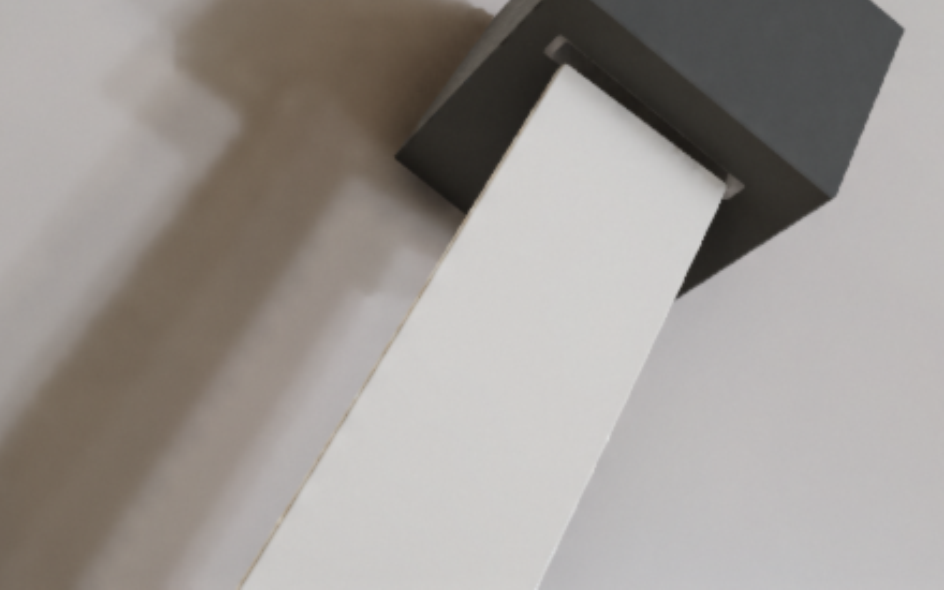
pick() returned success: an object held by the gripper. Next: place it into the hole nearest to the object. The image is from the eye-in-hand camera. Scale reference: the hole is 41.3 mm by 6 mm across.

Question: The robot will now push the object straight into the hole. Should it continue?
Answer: Yes. It's lined up and straight, so slide it straight in.
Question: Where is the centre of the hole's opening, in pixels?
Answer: x=644, y=119
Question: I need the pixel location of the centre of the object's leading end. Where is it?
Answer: x=644, y=126
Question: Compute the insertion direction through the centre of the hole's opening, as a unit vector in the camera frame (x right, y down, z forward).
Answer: [0.42, -0.65, 0.63]
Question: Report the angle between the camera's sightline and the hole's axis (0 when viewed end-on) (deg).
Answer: 47 degrees
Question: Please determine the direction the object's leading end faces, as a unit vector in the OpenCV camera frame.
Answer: [0.42, -0.68, 0.61]
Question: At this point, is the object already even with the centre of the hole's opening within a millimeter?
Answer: Yes
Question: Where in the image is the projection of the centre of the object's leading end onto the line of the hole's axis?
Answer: x=642, y=122
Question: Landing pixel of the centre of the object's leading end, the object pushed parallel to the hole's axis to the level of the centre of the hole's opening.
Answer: x=646, y=122
